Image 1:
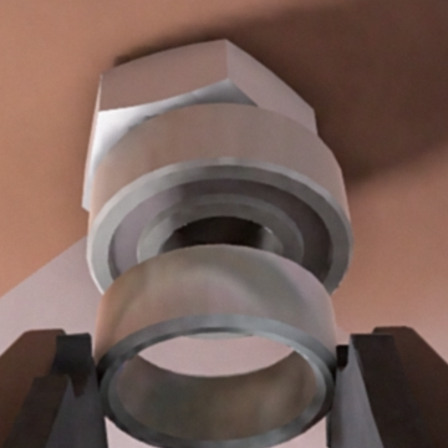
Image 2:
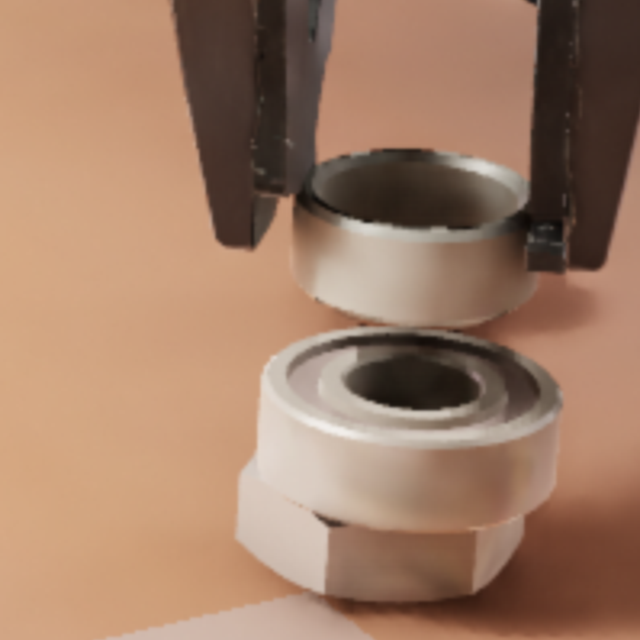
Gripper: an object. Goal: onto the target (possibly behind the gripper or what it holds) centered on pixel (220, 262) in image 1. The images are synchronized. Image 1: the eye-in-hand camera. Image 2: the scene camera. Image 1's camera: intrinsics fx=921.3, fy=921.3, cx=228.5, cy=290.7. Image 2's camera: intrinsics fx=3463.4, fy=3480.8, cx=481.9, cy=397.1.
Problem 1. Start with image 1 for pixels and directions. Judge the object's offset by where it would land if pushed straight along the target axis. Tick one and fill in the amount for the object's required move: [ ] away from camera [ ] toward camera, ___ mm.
Away from camera, 1.4 mm
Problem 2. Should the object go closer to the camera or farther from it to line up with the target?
Farther
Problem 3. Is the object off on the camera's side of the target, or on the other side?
the camera's side
